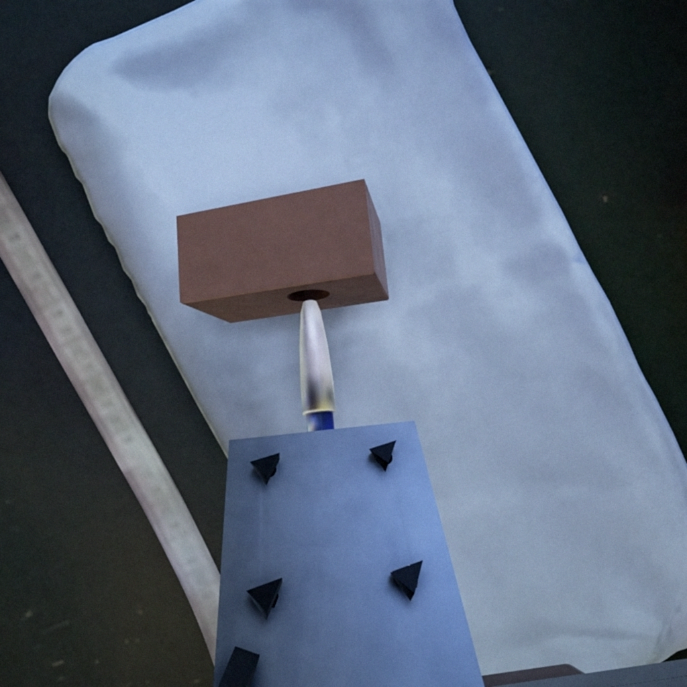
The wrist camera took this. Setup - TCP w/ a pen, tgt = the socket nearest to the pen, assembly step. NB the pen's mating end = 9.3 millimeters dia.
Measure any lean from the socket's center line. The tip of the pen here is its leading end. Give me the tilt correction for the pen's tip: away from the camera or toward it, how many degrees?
Toward the camera, 8°
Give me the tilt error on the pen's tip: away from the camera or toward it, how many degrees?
Away from the camera, 8°
